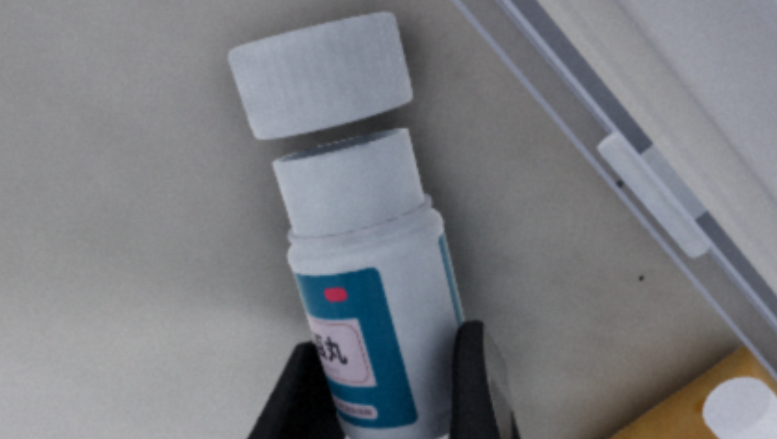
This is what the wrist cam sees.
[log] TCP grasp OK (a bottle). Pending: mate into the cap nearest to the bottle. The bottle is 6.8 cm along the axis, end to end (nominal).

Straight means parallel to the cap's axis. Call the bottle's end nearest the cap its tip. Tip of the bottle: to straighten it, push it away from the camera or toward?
Toward
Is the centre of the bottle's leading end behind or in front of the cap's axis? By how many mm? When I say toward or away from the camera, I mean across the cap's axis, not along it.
Hard to tell from this view: somewhere between 17.0 mm in front and 1.0 mm behind. I'd look again from closer, or from another side.
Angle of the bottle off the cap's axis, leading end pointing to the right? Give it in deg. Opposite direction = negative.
1
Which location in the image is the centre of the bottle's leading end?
(340, 145)
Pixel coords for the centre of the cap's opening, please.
(335, 116)
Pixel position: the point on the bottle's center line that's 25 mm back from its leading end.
(369, 250)
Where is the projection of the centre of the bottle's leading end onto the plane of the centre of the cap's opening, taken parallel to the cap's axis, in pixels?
(333, 118)
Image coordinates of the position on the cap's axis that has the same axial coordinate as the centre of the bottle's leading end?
(342, 143)
